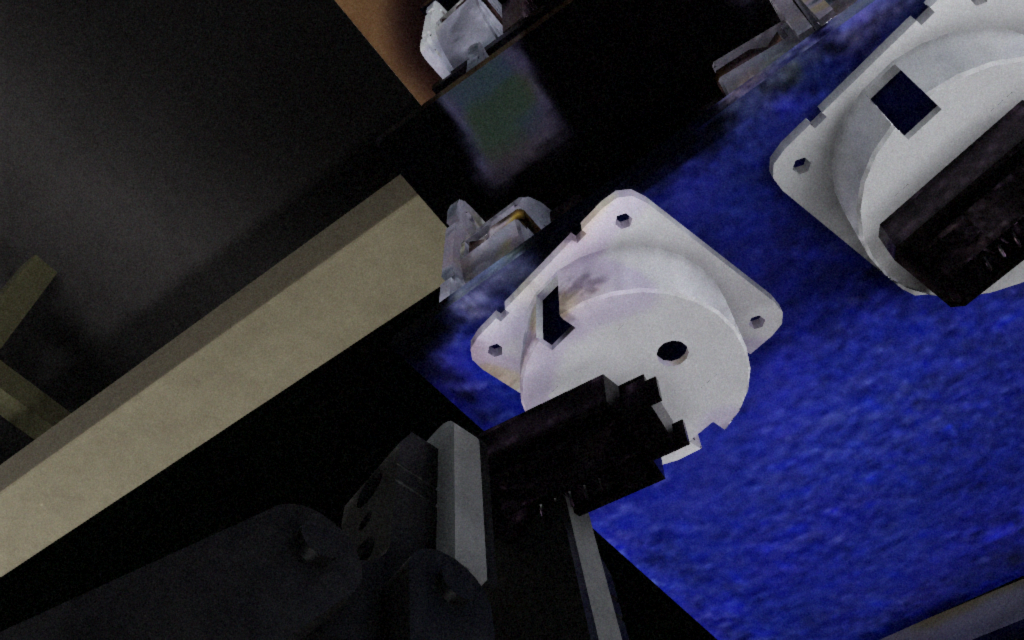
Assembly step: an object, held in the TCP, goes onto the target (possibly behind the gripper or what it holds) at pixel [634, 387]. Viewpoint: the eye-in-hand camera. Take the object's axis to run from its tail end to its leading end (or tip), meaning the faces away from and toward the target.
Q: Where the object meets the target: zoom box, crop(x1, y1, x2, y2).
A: crop(230, 40, 830, 640)
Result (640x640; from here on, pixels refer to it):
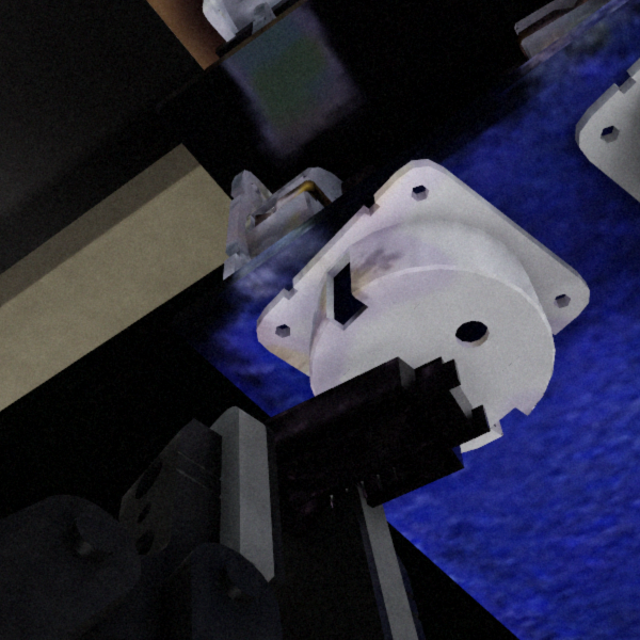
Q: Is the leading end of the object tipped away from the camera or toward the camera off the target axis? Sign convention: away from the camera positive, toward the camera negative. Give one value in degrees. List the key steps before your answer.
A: If it were straight, the object would be seen about 42° from end-on
It's seen about 38° from end-on
Its tail end leans 42 - 38 = 4° toward the camera, so its leading end points away from the camera
Final answer: 4
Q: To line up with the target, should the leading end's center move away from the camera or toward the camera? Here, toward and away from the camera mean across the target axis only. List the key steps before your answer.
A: Leading end at [359, 429], target at [431, 370]
Gap along the axis ≈ 18.0 mm
Pushed straight on, it lands at [352, 356]
Its miss has a component of 23.9 px toward the camera
Scale that way ≈ 4.67 px/mm
Offset = 23.9 / 4.67 = 5.1 mm
Final answer: Away
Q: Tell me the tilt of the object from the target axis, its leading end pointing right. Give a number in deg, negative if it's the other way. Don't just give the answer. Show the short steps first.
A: Leading end at [359, 429]
10 mm back along its center line: [361, 472]
If it were straight, that would be at [363, 476]
The difference has a component of 1.0 px left
At about 6.97 px/mm, that's 1.0 / 6.97 = 0.1 mm
Its tail end leans asin(0.1 / 10) = 1° that way, so its leading end points right
Final answer: 1
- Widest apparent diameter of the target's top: 247 px
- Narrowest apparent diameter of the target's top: 192 px
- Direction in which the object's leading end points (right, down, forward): [0.01, -0.50, 0.86]
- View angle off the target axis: 39°
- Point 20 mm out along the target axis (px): [447, 452]
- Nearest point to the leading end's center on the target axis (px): [446, 443]
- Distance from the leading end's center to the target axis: 13.8 mm
